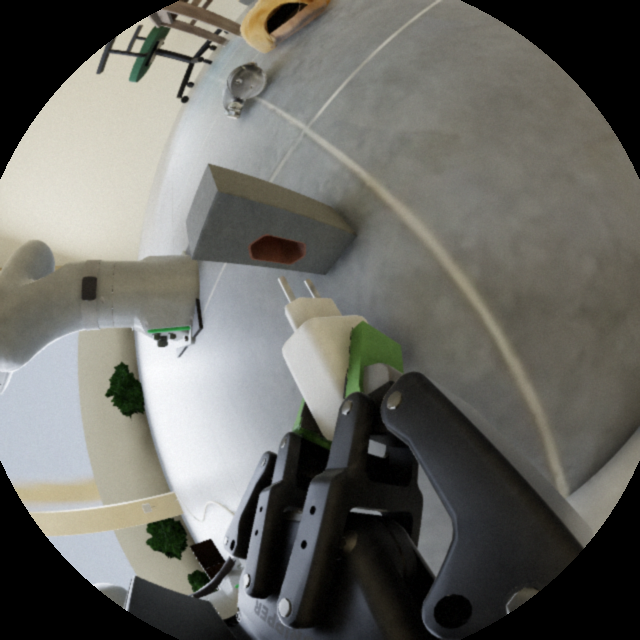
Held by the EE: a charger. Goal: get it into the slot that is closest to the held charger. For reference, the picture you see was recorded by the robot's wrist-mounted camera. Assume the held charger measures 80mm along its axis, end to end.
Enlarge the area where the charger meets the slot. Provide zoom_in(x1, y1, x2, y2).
zoom_in(160, 190, 370, 400)
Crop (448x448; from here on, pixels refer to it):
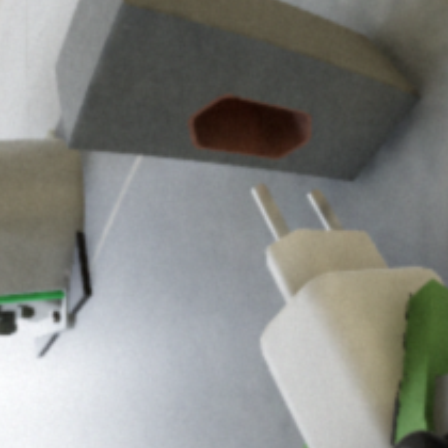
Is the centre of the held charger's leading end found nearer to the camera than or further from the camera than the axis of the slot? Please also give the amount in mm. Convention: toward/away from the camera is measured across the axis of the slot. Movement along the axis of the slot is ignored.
Further, 13.6 mm
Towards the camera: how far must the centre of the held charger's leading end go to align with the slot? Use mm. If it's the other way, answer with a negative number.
+13.6
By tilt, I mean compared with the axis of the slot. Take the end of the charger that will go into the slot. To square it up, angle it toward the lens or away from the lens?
Away from the lens
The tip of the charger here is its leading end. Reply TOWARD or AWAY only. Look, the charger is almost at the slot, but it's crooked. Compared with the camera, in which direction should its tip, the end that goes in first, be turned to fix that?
AWAY
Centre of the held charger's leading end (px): [288, 191]
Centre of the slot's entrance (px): [254, 129]
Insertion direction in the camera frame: [-0.46, -0.79, 0.41]
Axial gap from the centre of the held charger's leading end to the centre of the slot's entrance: 11.5 mm
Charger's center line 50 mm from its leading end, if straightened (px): [386, 364]
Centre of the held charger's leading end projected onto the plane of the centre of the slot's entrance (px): [270, 160]
